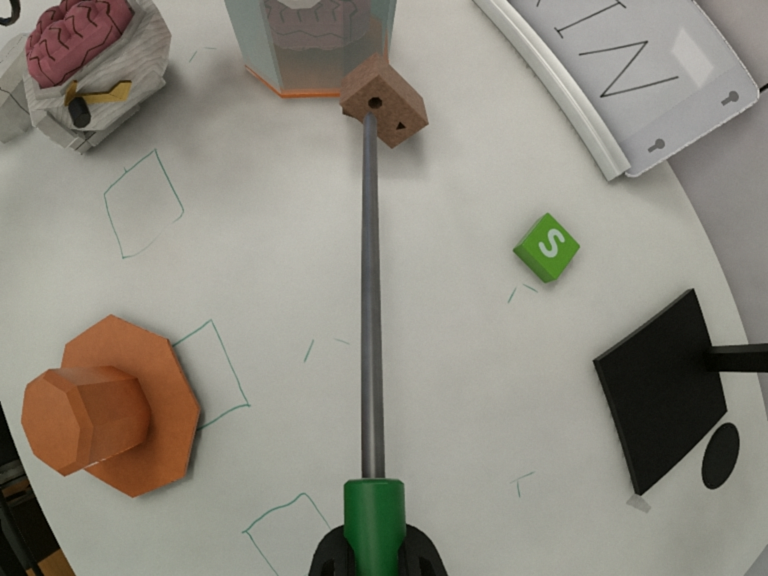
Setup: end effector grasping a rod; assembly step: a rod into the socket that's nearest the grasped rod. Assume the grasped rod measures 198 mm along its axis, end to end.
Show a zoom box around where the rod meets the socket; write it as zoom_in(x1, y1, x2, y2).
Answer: zoom_in(320, 80, 420, 180)
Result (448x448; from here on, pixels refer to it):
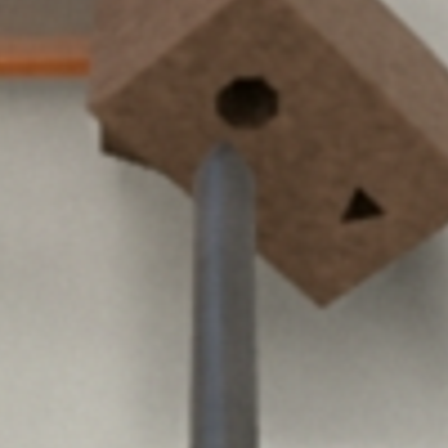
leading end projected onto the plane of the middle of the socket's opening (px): (221, 91)
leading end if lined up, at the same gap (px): (251, 160)
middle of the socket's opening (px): (247, 103)
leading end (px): (223, 147)
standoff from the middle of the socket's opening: 12.0 mm
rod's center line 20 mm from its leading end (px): (223, 256)
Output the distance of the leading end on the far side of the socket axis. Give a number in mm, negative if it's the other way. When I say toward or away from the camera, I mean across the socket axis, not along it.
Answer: -1.8
